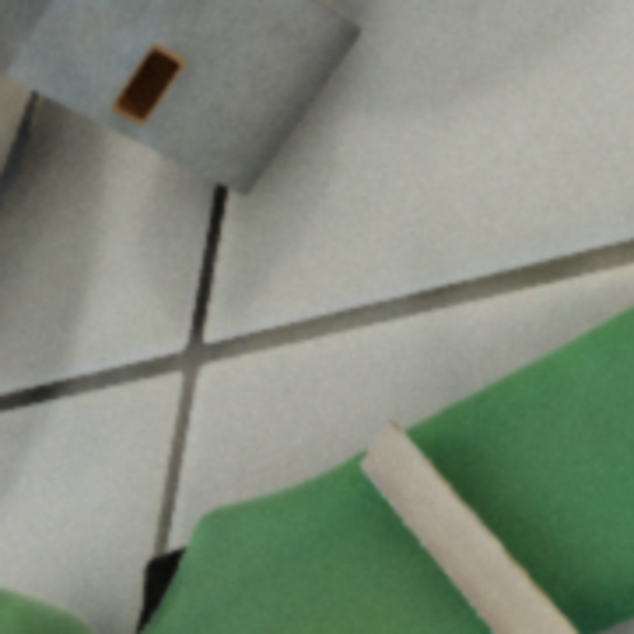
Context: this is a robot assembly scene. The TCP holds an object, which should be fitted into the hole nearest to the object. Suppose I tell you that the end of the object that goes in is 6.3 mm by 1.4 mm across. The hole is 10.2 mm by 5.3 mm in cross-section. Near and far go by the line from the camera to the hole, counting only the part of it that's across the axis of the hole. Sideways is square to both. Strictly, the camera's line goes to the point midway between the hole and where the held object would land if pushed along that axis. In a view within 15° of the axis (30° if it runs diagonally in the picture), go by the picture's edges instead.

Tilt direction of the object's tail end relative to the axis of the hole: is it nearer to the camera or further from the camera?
Nearer

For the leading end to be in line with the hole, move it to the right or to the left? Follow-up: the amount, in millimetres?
Right, 2 mm

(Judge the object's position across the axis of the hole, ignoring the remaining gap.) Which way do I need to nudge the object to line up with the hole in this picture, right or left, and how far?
Right, 2 mm

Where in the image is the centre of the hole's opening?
(148, 84)

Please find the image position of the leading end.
(377, 444)

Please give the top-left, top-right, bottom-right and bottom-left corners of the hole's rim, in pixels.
(153, 48), (181, 64), (143, 120), (114, 105)

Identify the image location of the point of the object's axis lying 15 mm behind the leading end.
(436, 515)

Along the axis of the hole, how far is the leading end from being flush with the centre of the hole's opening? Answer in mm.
87 mm

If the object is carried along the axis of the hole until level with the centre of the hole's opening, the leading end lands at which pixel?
(137, 92)
